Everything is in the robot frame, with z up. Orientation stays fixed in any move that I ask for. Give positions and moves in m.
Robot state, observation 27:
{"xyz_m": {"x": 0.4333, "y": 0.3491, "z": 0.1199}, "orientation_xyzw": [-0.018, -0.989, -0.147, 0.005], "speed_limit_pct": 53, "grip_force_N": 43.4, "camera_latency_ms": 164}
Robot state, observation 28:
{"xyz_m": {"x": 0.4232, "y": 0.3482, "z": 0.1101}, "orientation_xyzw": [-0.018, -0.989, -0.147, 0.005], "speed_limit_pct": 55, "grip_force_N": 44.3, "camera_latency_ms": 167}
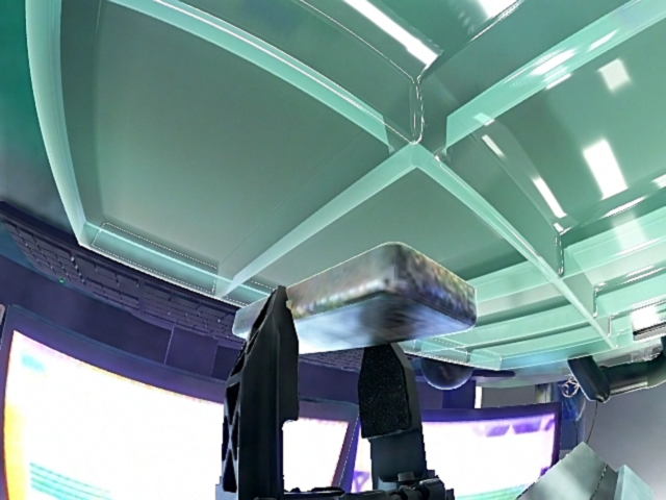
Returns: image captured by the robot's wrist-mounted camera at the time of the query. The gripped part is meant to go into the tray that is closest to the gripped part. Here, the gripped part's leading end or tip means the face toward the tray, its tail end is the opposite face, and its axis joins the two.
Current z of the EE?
0.1101
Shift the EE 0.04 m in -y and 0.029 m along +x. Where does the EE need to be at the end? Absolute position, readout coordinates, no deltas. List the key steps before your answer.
Now at {"x": 0.4232, "y": 0.3482, "z": 0.1101}
Move by {"x": 0.0290, "y": -0.0400, "z": 0.0000}
x: 0.4232 + 0.0290 = 0.4522
y: 0.3482 - 0.0400 = 0.3082
z: 0.1101 + 0.0000 = 0.1101
Final answer: {"x": 0.4522, "y": 0.3082, "z": 0.1101}
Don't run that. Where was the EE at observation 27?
{"x": 0.4333, "y": 0.3491, "z": 0.1199}
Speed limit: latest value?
55%
